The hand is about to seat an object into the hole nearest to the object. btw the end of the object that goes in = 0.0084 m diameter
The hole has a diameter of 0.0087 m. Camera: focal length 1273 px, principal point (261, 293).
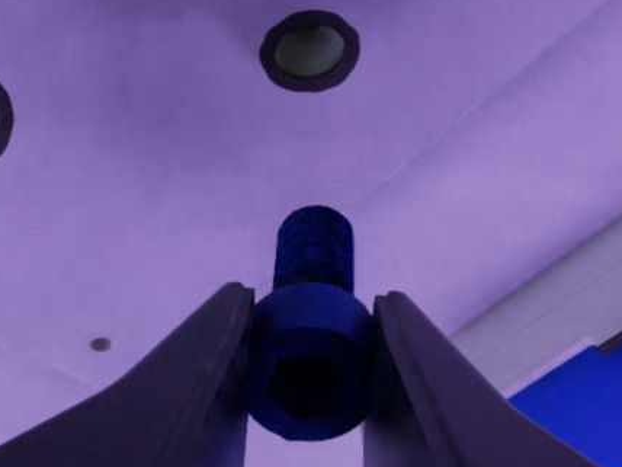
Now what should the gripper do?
Tilt the object's back end 6 deg to the right and 19 deg away from the viewer, pivoting on its leading end. Move the object 3.5 mm to the right and 0.8 mm away from the viewer. Then push it straight in.
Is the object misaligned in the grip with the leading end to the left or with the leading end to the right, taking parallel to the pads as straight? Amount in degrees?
0 deg
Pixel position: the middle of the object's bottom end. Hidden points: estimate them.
(315, 236)
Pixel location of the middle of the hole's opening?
(310, 53)
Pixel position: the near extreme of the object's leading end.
(310, 202)
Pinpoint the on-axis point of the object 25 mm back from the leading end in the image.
(308, 366)
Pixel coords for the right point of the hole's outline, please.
(344, 45)
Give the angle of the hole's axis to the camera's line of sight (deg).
39 deg
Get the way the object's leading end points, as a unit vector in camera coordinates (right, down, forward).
[0.06, -0.52, 0.85]
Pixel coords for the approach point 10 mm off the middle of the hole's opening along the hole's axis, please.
(320, 105)
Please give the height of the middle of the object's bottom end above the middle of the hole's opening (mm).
31.8 mm
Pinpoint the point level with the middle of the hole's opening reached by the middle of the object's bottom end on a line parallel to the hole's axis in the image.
(282, 53)
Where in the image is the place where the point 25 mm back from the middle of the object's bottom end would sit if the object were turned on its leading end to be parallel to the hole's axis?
(350, 423)
